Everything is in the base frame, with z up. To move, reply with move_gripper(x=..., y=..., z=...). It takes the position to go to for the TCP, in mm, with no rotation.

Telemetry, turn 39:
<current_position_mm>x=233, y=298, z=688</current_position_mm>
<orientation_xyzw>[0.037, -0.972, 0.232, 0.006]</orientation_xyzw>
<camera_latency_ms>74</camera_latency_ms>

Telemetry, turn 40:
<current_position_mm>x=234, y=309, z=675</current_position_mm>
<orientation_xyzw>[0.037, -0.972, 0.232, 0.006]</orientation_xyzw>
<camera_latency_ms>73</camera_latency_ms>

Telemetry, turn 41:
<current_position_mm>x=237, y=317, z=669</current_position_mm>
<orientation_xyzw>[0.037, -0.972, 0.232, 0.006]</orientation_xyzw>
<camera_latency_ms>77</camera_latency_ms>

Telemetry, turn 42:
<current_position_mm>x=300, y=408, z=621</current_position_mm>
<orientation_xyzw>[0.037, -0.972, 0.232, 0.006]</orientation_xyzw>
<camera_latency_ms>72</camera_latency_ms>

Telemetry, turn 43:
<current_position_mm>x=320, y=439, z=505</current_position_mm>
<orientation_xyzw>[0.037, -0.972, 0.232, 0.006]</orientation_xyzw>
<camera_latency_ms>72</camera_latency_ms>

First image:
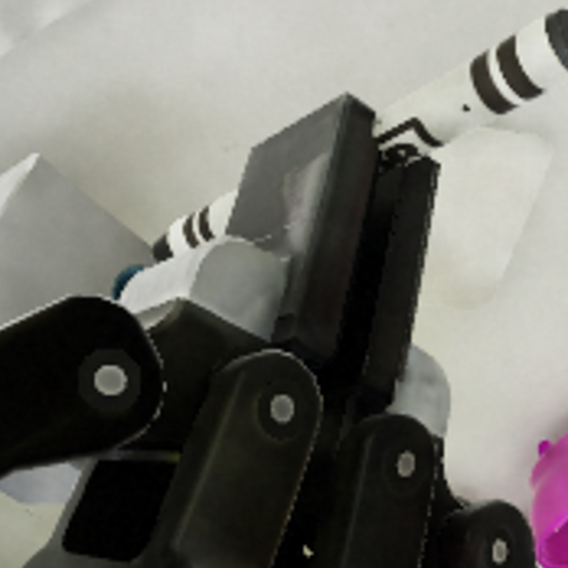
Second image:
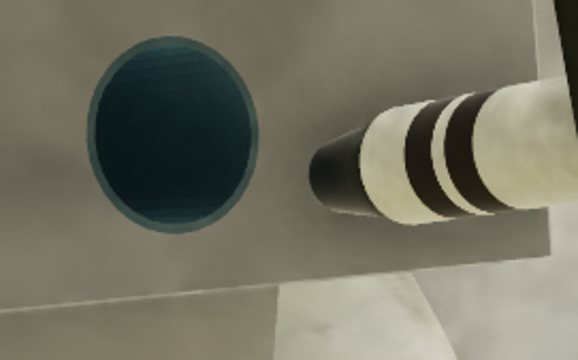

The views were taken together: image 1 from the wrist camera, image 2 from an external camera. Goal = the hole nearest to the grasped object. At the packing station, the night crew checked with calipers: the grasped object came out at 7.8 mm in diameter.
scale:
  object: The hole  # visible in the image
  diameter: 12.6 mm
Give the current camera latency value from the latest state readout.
72 ms
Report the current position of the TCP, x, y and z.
x=320, y=439, z=505
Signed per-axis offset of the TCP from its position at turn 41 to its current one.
x=83, y=122, z=-164
